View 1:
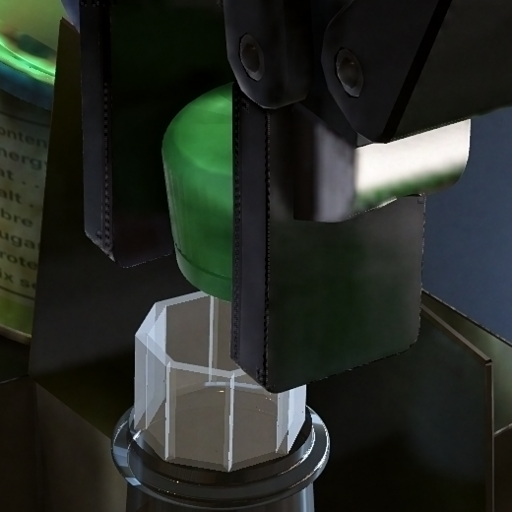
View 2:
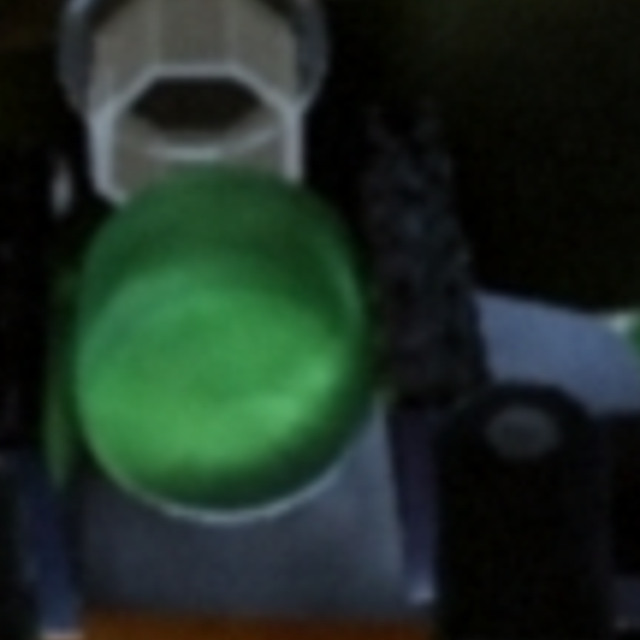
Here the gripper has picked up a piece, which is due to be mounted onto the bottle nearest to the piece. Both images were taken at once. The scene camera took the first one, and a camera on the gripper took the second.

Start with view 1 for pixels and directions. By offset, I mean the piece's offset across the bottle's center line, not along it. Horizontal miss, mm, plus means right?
7.1 mm

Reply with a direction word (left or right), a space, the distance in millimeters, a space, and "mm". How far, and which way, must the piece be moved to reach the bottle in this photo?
left 7.1 mm

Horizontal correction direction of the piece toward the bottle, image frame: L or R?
L

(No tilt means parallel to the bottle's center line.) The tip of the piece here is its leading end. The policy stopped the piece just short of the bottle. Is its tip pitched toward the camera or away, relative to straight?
Its tip is pitched away from the camera.

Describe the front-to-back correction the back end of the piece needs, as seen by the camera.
Leaning away from the camera

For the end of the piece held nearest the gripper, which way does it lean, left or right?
left

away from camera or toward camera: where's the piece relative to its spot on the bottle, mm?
away from camera, 6.0 mm
